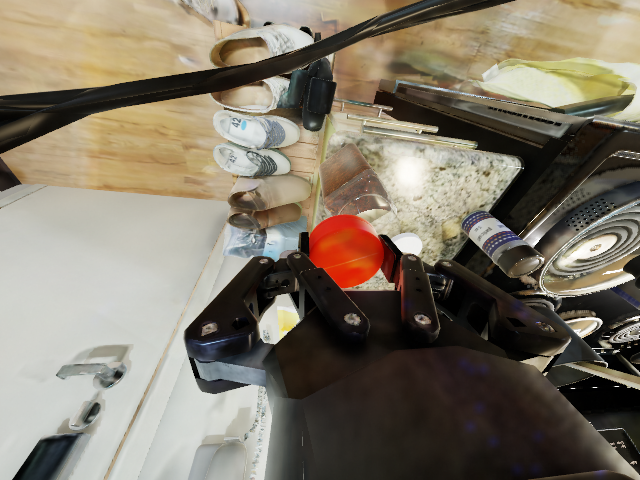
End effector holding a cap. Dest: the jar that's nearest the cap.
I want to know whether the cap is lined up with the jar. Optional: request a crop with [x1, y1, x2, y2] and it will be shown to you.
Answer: [230, 120, 410, 300]
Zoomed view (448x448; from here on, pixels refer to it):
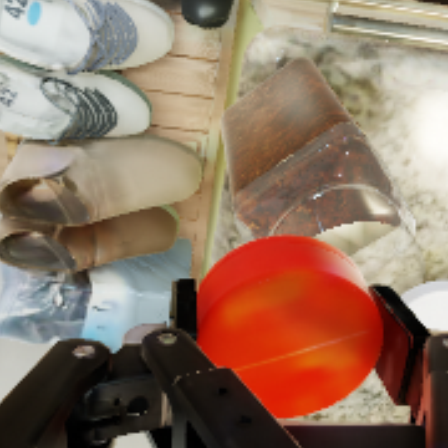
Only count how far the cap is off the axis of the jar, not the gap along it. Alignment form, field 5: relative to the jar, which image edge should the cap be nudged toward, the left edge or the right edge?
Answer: Right edge
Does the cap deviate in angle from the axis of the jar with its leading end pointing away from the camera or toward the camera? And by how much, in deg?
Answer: away, 7 degrees
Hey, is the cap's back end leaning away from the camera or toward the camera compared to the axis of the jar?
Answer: toward
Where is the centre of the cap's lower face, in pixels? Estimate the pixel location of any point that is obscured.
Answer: x=279, y=310
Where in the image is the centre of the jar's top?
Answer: x=350, y=285
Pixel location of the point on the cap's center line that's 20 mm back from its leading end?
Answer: x=289, y=349
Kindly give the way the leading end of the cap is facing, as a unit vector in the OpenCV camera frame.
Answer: [-0.05, -0.54, 0.84]
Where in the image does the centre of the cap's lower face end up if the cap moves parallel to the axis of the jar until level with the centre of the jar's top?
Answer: x=275, y=293
